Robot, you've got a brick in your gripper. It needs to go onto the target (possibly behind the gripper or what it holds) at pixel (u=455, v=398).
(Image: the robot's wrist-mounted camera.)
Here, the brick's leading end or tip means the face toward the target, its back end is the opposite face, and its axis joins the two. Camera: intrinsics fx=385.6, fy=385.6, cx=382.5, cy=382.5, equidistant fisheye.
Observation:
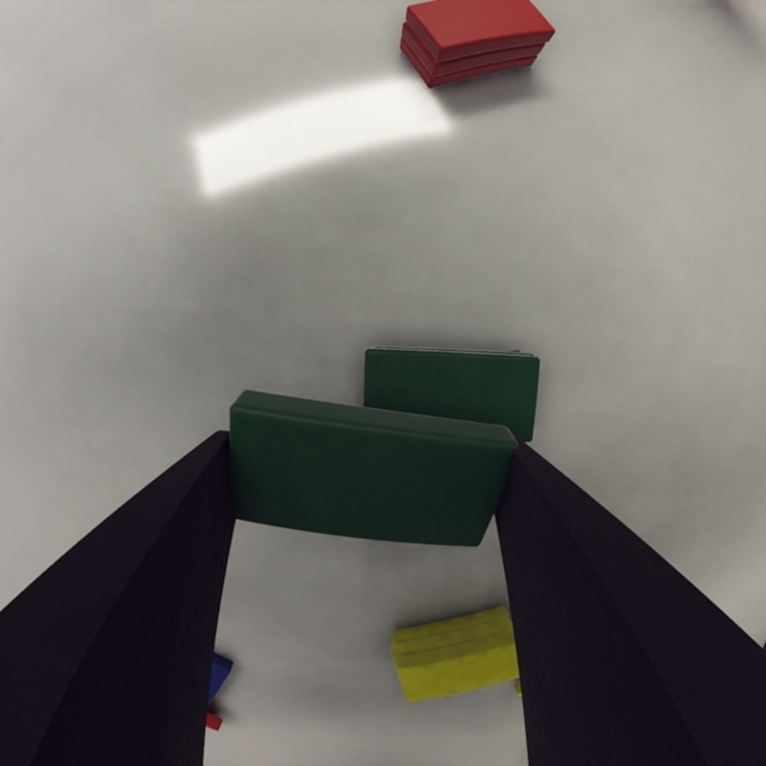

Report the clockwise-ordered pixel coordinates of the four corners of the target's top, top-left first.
(364, 347), (542, 356), (534, 444), (360, 442)
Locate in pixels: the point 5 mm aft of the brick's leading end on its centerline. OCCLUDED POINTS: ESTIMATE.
(368, 483)
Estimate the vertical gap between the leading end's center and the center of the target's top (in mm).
26.3 mm
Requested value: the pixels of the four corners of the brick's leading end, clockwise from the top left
(242, 386), (508, 424), (472, 523), (242, 495)
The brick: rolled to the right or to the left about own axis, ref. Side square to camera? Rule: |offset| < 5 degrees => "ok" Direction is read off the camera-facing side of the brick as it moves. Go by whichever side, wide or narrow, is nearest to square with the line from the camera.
Right
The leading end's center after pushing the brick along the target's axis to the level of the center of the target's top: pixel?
(368, 426)
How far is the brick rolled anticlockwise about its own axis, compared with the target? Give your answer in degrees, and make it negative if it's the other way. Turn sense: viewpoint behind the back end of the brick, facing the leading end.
-7
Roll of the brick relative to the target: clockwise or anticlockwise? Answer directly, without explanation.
Clockwise
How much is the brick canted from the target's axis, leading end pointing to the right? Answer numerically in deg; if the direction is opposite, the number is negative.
0
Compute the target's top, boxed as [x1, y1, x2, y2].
[360, 347, 542, 444]
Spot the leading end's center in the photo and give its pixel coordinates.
(368, 465)
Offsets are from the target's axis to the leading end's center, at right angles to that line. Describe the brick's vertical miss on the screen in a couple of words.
Too far down
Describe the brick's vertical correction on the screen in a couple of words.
Move it up
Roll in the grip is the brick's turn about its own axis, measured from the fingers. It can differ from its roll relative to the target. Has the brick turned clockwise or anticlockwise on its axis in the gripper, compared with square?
Clockwise
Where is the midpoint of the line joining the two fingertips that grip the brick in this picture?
(367, 453)
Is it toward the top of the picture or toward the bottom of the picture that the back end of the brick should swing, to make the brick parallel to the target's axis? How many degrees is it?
Up, 14 degrees
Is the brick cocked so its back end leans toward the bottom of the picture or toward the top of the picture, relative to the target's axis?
Down
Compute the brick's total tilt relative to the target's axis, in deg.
14 degrees
